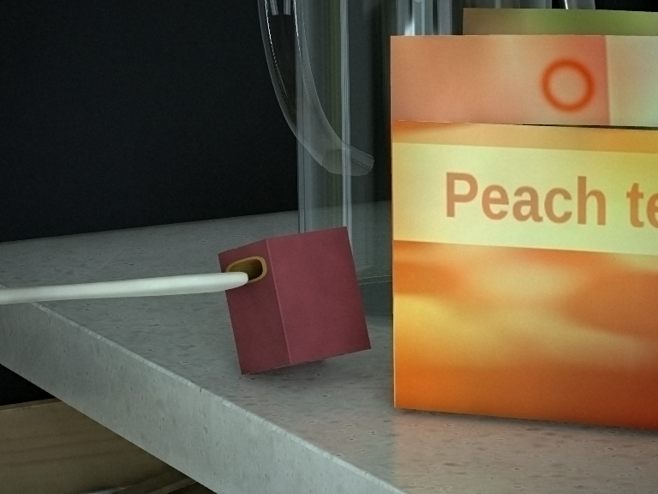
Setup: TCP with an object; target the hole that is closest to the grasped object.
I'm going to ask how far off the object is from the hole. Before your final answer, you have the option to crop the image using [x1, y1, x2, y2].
[0, 120, 280, 400]
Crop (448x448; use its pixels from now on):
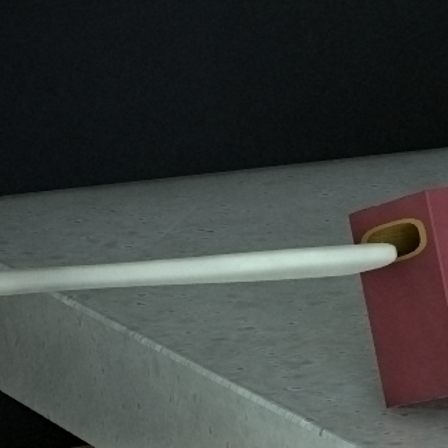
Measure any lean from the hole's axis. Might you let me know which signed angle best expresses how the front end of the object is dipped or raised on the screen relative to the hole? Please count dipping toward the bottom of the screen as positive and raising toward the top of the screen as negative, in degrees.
+4°
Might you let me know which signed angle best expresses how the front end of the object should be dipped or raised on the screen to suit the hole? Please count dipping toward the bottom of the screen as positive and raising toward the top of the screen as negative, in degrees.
-4°
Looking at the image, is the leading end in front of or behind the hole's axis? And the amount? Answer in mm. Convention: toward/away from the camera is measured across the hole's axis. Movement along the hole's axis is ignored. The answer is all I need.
0 mm
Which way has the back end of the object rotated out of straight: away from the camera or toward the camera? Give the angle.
Toward the camera, 14°
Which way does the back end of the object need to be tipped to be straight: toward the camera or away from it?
The back end needs to be tipped away from the camera.
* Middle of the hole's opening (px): (393, 242)
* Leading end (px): (370, 258)
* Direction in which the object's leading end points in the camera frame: [0.66, -0.04, 0.75]
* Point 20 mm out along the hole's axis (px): (323, 253)
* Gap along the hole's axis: 7 mm
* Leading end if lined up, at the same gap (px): (367, 246)
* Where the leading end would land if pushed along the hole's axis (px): (395, 254)
